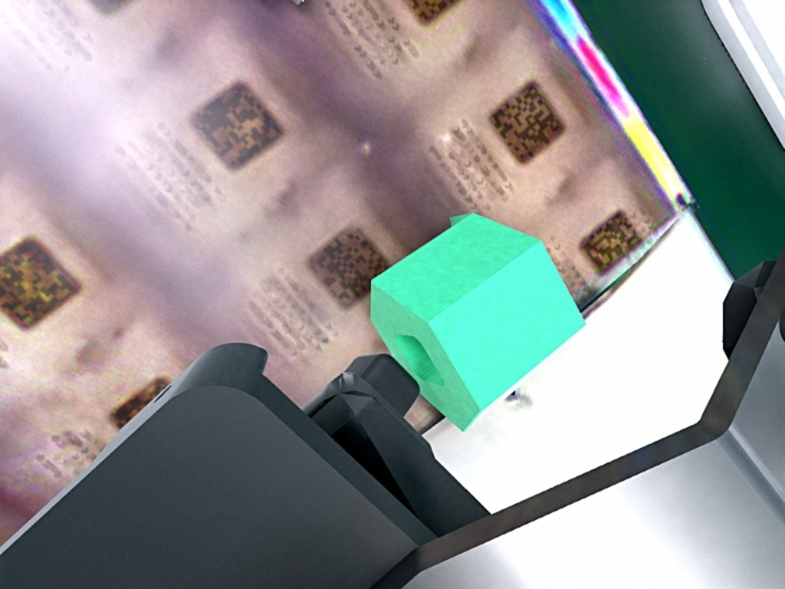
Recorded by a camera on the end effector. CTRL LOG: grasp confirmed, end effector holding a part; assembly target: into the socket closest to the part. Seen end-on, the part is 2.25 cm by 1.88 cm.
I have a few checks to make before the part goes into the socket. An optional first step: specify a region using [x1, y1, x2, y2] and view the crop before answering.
[340, 270, 490, 420]
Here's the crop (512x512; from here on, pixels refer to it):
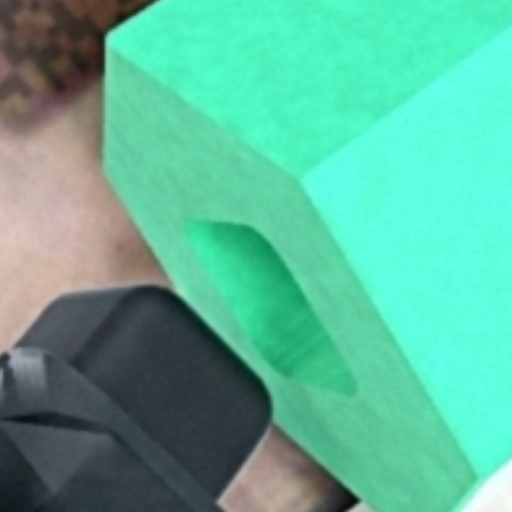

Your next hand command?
Swing the part's tail end 15° up in the image and 7° farther from the camera, pivoting on its leading end. Shift the part 3 mm down in the image and 5 mm farther from the camera. Then push it straight in.

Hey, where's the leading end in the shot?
[176, 337]

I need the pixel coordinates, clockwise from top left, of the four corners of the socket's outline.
[173, 216], [262, 226], [370, 403], [269, 372]

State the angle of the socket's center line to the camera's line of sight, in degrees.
74

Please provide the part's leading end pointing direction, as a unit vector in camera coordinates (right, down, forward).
[0.58, -0.69, 0.44]

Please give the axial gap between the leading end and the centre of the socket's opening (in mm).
10

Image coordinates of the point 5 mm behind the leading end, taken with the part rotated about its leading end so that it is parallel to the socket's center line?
[133, 368]

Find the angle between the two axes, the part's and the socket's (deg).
17
